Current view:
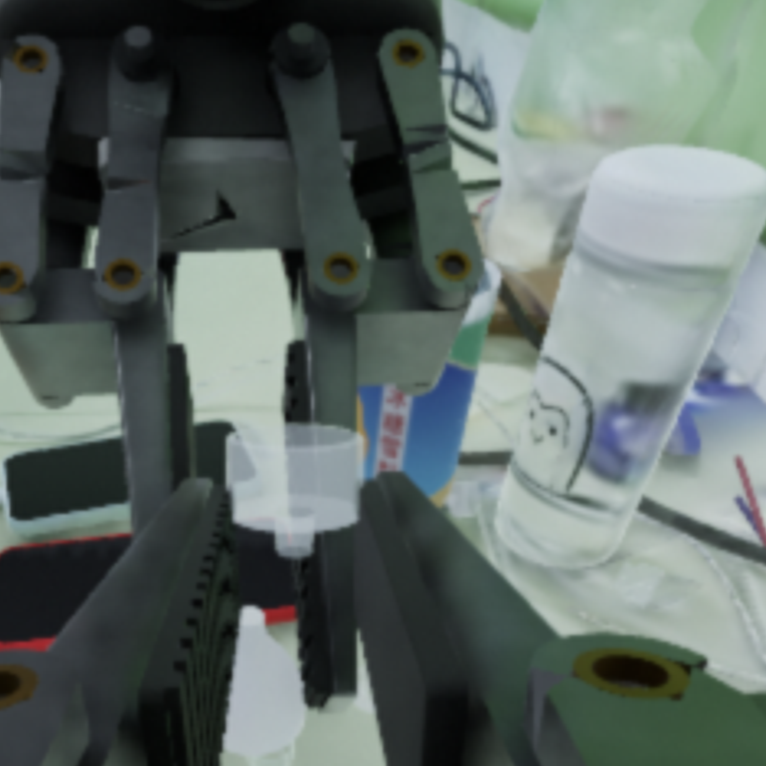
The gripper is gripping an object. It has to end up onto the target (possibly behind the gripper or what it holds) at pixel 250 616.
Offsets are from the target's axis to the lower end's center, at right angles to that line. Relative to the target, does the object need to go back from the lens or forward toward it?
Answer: Forward toward the lens, 1.3 mm.
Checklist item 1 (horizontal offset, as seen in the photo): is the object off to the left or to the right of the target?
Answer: Right
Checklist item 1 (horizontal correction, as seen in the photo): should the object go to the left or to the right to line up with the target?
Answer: Left
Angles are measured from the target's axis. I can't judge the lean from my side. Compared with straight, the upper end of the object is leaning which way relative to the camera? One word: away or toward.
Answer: away
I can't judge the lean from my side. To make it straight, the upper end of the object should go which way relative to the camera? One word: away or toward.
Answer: toward
